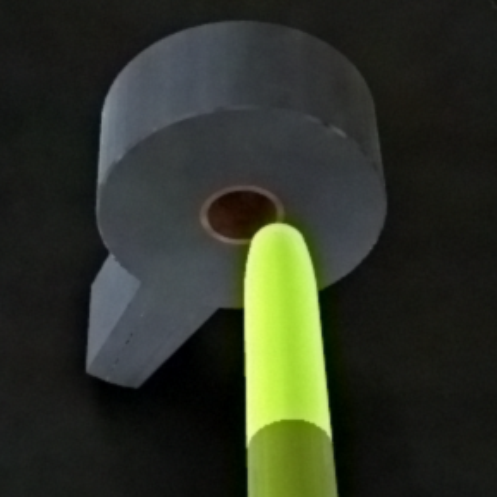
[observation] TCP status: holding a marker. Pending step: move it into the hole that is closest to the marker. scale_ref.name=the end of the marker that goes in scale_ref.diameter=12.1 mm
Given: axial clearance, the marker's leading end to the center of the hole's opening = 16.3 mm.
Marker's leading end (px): (277, 241)
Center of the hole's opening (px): (242, 215)
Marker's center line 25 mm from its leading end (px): (283, 334)
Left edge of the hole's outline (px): (206, 217)
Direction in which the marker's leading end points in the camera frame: [-0.05, -0.52, 0.85]
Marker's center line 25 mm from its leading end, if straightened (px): (284, 355)
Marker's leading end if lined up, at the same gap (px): (244, 281)
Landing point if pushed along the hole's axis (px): (273, 175)

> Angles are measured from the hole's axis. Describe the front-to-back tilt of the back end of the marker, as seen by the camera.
Leaning toward the camera

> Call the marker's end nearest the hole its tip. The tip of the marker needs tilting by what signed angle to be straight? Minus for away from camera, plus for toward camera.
+11°

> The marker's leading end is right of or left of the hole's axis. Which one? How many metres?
0.0061 m right

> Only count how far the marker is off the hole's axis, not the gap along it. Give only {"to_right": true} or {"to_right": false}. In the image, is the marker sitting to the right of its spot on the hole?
{"to_right": true}

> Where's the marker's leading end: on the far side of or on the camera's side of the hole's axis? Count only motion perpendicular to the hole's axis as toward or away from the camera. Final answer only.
Camera's side

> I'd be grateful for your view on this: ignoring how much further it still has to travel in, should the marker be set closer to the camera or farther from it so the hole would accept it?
farther
